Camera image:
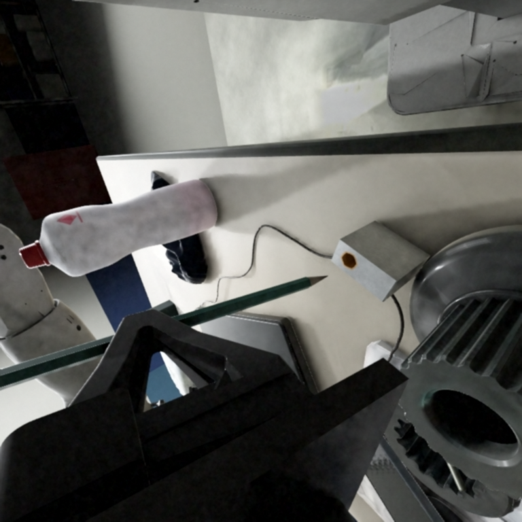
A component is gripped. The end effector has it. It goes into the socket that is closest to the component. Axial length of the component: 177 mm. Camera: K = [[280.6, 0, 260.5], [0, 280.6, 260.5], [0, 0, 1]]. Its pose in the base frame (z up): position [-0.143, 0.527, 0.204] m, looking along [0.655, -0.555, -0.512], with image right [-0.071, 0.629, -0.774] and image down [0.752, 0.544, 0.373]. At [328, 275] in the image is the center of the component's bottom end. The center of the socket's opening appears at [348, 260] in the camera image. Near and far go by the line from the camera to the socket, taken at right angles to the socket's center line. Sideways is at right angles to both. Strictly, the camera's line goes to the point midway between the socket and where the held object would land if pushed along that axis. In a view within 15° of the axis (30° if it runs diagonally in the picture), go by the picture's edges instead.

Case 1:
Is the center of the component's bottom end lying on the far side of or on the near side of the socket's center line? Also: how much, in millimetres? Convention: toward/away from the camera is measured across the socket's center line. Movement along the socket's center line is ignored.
8.3 mm to the near side

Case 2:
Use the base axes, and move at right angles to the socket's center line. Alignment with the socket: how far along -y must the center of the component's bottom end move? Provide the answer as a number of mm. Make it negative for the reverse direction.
5.4
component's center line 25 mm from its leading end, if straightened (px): [301, 292]
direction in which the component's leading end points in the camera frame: [0.84, -0.20, 0.50]
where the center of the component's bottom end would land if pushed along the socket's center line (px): [357, 257]
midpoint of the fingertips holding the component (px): [144, 320]
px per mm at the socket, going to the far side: 1.0

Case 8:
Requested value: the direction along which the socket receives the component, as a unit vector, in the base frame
[0.00, 0.00, -1.00]

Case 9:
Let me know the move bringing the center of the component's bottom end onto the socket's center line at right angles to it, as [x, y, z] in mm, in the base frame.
[6.5, -5.4, 0.0]
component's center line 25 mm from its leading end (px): [298, 285]

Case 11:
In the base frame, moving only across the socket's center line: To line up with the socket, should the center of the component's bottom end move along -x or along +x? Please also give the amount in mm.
6.5 mm +x

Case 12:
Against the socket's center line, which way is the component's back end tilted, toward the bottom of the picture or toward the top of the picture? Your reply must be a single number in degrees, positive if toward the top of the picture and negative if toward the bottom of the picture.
10
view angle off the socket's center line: 44°
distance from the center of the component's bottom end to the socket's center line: 8.4 mm
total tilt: 11°
